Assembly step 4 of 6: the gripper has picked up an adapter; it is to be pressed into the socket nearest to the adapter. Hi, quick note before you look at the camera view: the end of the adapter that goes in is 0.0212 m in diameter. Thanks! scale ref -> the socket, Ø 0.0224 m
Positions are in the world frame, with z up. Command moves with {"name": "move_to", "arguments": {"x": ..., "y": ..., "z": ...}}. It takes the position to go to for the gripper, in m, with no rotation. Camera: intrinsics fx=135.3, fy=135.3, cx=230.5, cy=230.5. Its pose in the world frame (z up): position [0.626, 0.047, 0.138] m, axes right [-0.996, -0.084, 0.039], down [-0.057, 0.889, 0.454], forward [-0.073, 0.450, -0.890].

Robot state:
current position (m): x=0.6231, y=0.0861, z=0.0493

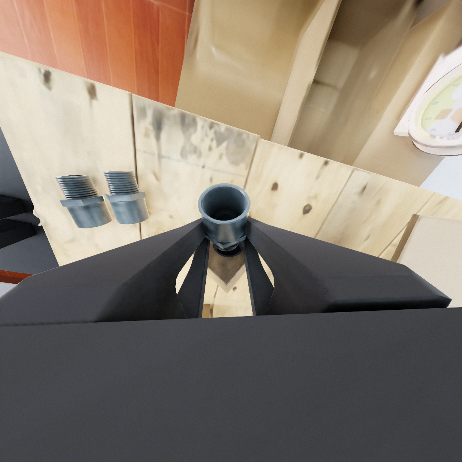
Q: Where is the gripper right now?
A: x=0.6231, y=0.0861, z=0.0493
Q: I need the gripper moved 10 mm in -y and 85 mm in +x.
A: {"name": "move_to", "arguments": {"x": 0.7081, "y": 0.0761, "z": 0.0493}}
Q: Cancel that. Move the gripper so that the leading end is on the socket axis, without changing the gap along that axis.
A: {"name": "move_to", "arguments": {"x": 0.6213, "y": 0.0860, "z": 0.0494}}
